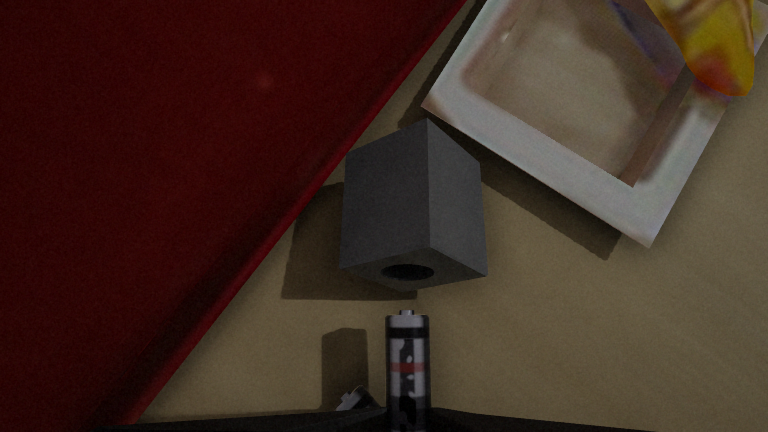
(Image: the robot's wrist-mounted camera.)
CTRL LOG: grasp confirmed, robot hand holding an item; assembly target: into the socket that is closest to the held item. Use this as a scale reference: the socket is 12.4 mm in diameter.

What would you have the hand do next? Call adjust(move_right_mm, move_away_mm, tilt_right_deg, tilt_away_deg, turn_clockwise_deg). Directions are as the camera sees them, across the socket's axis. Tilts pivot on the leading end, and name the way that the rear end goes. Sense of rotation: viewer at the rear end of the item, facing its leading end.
adjust(0.1, -3.4, -1, -15, 0)
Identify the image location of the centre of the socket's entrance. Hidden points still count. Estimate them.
(407,272)
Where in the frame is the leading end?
(406,310)
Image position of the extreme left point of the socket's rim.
(379,272)
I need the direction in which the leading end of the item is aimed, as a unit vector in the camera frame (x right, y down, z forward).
[-0.01, -0.99, 0.16]
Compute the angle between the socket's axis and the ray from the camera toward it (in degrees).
72.4°
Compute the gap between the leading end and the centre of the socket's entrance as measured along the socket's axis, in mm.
7.9 mm
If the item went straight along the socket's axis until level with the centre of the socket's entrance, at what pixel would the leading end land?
(406,277)
